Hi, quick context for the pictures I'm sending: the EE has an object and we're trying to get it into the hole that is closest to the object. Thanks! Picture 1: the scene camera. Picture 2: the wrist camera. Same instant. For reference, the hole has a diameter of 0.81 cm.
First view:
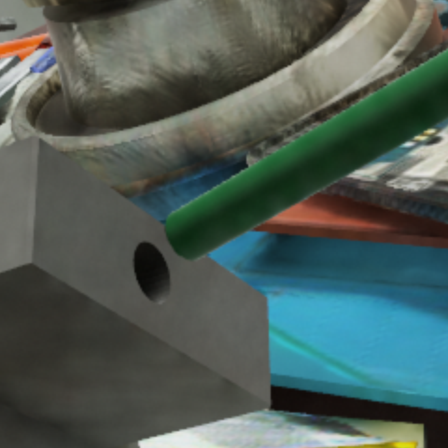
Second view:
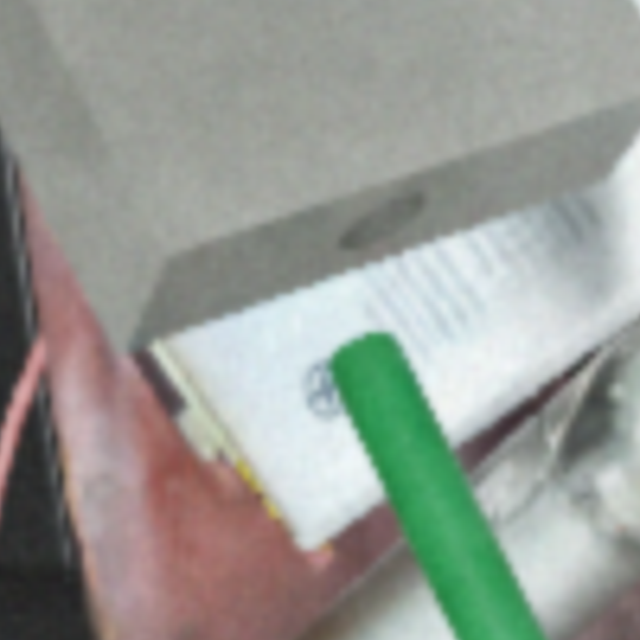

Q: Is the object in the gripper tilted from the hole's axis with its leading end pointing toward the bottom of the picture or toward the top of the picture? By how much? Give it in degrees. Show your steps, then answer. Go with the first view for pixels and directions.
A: Leading end at (180, 238)
30 mm back along its center line: (382, 121)
If it were straight, that would be at (406, 164)
The difference has a component of 48.4 px toward the top of the picture
At about 9.19 px/mm, that's 48.4 / 9.19 = 5.3 mm
Its tail end leans asin(5.3 / 30) = 10° that way, so its leading end points toward the bottom of the picture
Answer: Down, 10 degrees

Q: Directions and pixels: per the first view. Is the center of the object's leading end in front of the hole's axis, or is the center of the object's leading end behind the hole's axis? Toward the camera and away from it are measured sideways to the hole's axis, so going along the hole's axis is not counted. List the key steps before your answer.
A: The first view: leading end at (180, 238), hole at (152, 272)
The second view: leading end at (360, 350), hole at (383, 222)
Let g be the gap along the axis, d the offset away from the first view's camera, and s the offset downward in the first view
s ≈ -2.9 mm
In the first view it looks 4.4 mm out along the axis: 0.85 g + 0.52 d = 4.4
In the second view it looks -6.9 mm across the axis (right is positive): 1.0 d + 0.03 s = -6.9
Solving: g = 9.3 mm, d = -6.8 mm
Answer: In front

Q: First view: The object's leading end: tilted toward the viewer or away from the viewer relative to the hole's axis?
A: Away
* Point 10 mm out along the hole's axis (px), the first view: (218, 251)
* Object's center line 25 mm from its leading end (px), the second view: (488, 612)
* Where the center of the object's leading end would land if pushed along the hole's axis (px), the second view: (306, 255)
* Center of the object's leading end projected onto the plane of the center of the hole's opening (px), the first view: (117, 259)

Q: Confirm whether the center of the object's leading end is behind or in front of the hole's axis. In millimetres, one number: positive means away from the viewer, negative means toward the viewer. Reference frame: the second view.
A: -2.5

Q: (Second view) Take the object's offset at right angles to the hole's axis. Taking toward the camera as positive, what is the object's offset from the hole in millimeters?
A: 2.5 mm
